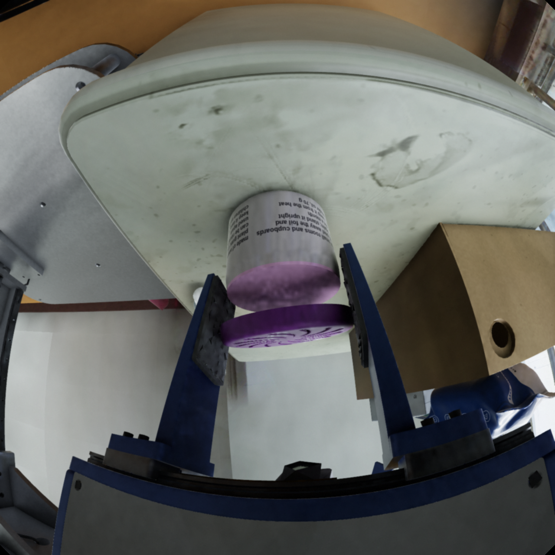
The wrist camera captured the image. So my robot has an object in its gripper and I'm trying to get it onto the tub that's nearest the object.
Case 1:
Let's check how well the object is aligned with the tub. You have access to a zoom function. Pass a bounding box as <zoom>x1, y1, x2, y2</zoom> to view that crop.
<zoom>170, 200, 360, 390</zoom>
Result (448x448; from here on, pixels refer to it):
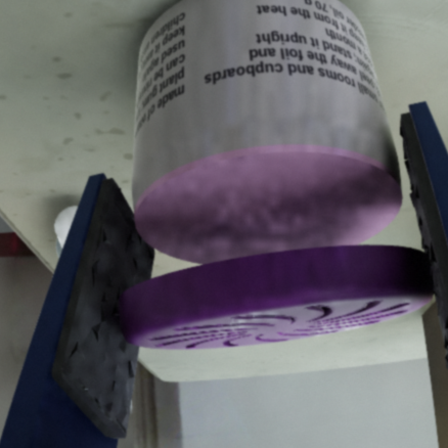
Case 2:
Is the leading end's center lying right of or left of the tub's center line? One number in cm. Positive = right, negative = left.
-0.03
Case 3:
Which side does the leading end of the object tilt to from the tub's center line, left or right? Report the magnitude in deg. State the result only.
Left, 2°
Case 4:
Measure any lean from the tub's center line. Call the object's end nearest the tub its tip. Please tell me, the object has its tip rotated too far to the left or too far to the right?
Too far to the left.
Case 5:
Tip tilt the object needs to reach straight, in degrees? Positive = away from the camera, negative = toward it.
+8°
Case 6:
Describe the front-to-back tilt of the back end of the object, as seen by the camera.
Leaning away from the camera
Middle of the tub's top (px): (269,220)
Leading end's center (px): (274,288)
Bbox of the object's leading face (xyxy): [118, 244, 428, 316]
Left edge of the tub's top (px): (137,233)
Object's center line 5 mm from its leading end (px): (278,312)
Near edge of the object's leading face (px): (272,252)
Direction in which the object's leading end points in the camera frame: [-0.13, -0.93, 0.34]
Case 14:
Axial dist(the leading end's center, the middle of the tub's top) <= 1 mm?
No
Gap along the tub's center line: 1.51 cm
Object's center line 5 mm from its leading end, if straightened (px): (277,311)
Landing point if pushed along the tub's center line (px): (268,219)
